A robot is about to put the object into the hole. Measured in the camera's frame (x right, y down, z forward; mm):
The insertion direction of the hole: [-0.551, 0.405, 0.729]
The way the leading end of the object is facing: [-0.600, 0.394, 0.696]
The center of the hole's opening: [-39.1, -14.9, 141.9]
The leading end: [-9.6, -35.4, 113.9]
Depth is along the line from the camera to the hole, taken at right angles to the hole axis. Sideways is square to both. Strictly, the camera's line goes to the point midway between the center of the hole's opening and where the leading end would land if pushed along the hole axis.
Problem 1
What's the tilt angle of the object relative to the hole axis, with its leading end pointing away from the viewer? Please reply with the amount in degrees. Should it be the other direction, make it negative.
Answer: -2
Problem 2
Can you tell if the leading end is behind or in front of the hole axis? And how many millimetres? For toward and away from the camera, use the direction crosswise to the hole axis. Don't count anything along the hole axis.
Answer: behind, 6.1 mm
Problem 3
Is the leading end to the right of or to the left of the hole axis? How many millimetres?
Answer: right, 3.6 mm
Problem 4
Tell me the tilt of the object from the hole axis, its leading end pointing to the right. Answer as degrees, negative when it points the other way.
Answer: -3
